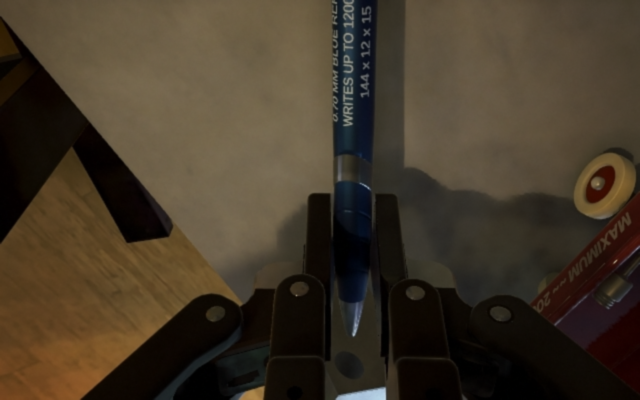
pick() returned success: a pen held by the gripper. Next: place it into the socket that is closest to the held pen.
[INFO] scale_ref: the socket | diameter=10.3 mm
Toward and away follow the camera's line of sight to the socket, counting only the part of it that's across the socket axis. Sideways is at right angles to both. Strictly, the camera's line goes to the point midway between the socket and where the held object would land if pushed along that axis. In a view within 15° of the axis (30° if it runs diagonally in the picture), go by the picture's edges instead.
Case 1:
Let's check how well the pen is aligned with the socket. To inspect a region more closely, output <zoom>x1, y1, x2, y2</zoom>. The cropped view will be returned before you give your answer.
<zoom>300, 240, 460, 400</zoom>
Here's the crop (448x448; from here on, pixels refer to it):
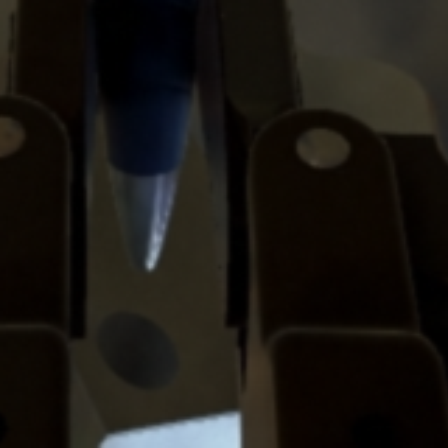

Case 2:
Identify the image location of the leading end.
(143, 264)

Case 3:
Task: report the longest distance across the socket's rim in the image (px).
94 px

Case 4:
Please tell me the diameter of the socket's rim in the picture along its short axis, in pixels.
64 px

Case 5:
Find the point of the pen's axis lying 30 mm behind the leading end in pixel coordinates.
(145, 35)

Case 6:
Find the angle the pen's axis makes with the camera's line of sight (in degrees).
51°

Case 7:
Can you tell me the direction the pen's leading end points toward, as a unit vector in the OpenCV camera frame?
[0.01, 0.89, 0.45]

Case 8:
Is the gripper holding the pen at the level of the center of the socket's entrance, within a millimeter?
no

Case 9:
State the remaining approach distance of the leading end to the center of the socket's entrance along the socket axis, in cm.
0.78 cm

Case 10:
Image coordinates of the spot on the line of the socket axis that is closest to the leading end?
(169, 308)

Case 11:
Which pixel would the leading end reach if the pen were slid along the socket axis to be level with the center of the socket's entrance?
(113, 306)

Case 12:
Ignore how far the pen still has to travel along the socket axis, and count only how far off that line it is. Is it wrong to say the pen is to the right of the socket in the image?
Yes

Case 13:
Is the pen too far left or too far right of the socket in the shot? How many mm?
Left, 5.1 mm

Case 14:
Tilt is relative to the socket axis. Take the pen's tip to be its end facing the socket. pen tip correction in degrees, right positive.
-26

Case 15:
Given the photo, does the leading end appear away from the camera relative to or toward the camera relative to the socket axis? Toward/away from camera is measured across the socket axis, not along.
away

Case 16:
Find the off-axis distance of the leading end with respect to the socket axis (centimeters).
0.59 cm
